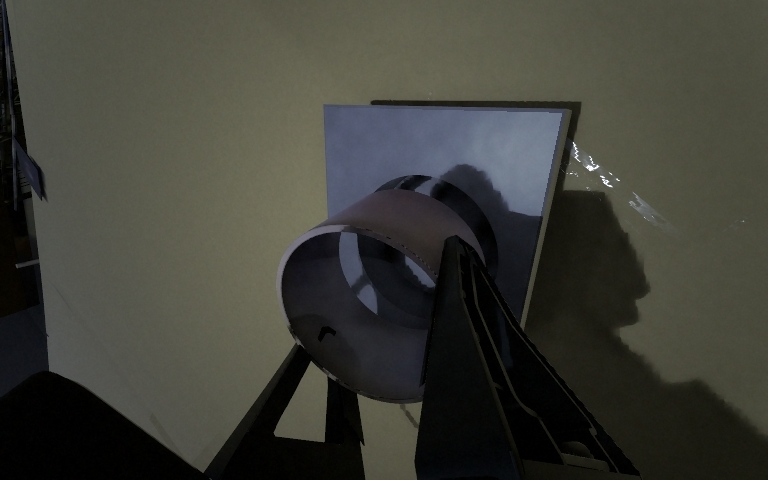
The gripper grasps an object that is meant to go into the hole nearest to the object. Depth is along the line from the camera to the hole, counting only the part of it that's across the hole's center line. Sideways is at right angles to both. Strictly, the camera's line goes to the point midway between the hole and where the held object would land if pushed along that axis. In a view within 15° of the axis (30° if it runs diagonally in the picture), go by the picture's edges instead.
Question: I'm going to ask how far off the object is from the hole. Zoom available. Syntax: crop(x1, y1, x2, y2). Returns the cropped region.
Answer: crop(300, 100, 600, 400)
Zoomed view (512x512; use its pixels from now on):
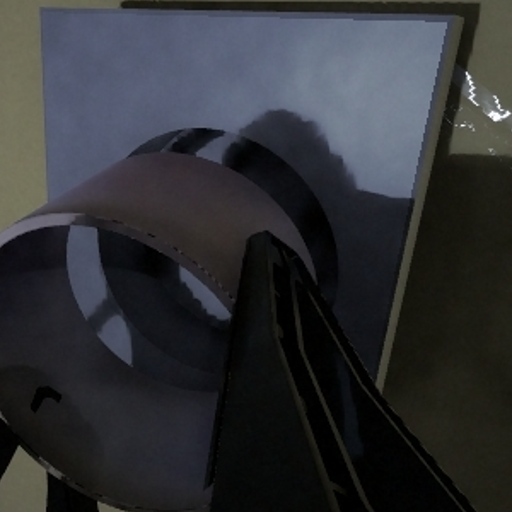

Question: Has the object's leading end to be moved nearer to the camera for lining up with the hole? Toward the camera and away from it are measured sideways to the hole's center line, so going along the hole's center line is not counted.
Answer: Yes

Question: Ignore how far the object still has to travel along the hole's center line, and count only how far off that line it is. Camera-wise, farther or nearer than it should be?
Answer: Farther

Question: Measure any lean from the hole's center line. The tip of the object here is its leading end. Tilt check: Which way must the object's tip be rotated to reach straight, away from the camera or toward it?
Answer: The tip must be rotated 2° toward the camera.

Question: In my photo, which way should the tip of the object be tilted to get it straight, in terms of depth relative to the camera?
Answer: Toward the camera

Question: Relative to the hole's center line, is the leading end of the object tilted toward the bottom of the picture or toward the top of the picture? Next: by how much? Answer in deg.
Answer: Up, 7 degrees

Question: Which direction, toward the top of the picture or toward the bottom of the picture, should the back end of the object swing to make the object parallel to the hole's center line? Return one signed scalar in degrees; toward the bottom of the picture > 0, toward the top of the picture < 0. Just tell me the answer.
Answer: -7
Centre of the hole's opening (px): (204, 259)
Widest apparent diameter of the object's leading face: 276 px
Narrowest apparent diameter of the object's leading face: 225 px
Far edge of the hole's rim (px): (128, 319)
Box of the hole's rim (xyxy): [97, 128, 338, 375]
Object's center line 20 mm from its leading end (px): (150, 318)
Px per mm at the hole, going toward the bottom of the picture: 3.2
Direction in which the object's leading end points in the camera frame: [0.41, -0.39, 0.83]
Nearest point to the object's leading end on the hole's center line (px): (183, 275)
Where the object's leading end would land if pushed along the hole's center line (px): (197, 268)
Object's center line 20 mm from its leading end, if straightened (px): (143, 312)
